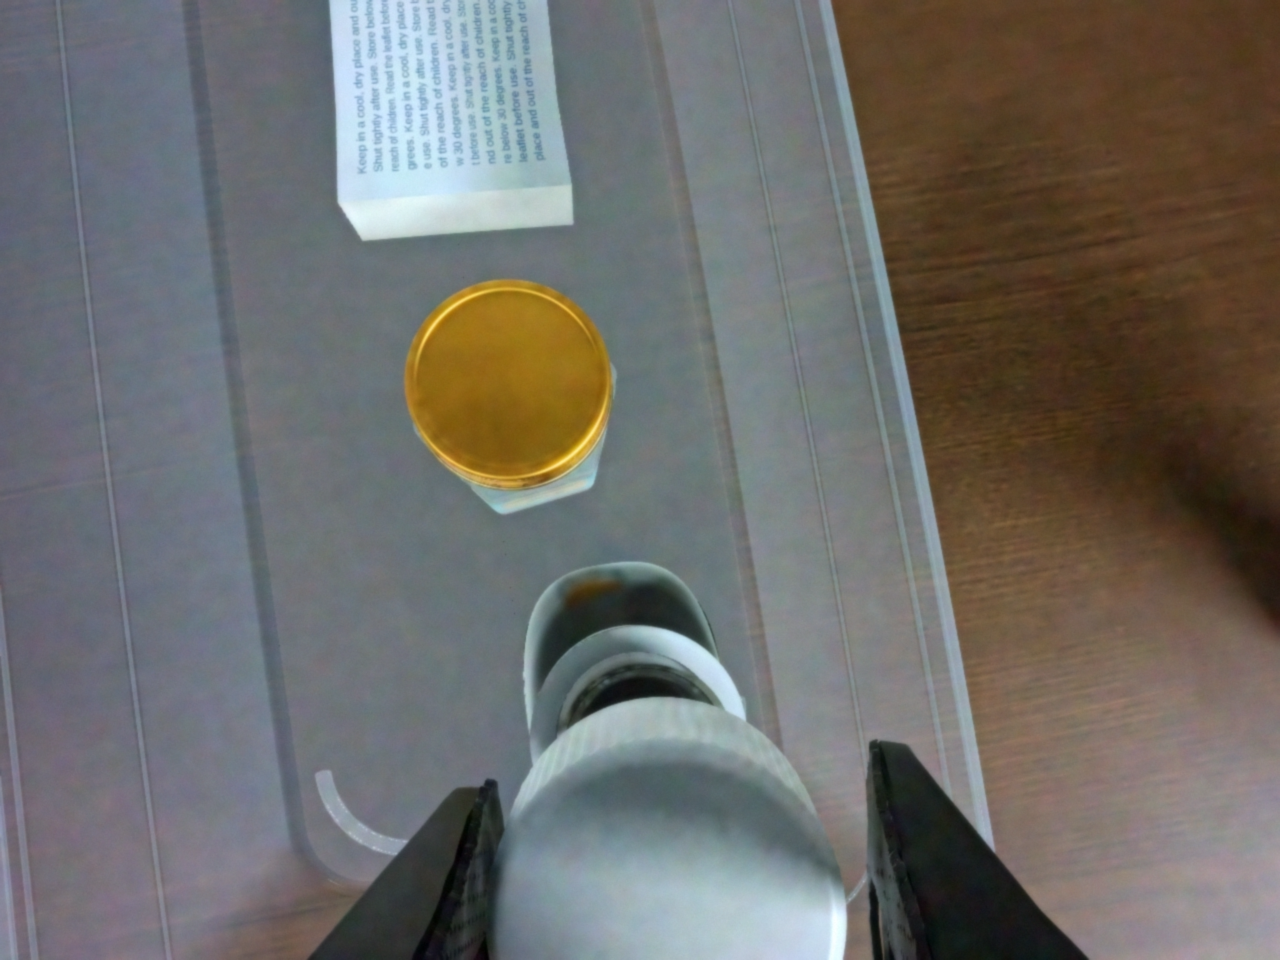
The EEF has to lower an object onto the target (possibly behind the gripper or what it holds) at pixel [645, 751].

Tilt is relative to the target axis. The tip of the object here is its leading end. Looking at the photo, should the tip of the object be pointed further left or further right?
It should be pointed further left.

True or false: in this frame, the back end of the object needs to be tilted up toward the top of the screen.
True

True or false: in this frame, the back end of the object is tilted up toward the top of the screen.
False

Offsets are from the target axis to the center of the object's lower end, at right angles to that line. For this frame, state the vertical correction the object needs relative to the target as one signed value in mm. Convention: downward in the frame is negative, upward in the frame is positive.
+5.9 mm

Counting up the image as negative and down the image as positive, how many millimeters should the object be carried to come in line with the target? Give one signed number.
-5.9 mm
